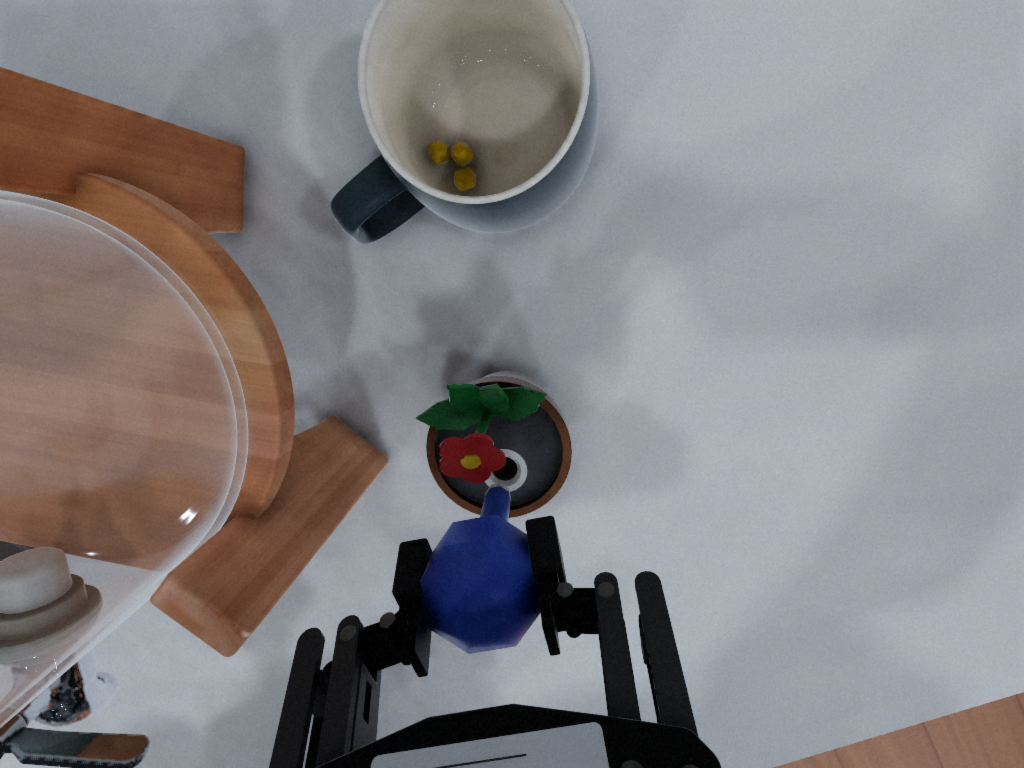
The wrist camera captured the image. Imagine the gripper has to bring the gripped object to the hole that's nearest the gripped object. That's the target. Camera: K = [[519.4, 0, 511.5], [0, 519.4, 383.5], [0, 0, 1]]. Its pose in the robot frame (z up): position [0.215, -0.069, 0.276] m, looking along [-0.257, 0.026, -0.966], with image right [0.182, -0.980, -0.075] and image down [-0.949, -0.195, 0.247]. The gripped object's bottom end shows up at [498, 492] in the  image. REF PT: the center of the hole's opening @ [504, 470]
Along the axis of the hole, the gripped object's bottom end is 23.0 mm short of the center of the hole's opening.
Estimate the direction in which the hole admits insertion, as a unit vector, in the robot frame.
[0.00, 0.00, -1.00]

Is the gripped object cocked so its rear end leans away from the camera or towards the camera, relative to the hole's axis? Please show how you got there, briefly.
If it were straight, the gripped object would be seen about 27° from end-on
It's seen about 20° from end-on
Its rear end leans 27 - 20 = 7° towards the camera, so its leading end points away from the camera
Final answer: Towards

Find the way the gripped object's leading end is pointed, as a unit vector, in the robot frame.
[-0.12, 0.02, -0.99]

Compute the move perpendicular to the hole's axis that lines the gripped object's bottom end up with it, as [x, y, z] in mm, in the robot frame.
[0.0, -0.2, 0.0]

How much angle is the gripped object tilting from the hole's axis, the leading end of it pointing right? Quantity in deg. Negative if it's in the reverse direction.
-1

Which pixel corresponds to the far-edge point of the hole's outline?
[500, 485]

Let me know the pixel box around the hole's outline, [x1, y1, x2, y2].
[488, 455, 520, 485]

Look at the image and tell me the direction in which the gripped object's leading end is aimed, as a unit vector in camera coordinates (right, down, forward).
[0.04, -0.14, 0.99]

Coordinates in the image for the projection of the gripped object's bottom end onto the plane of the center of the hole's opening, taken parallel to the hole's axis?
[503, 470]
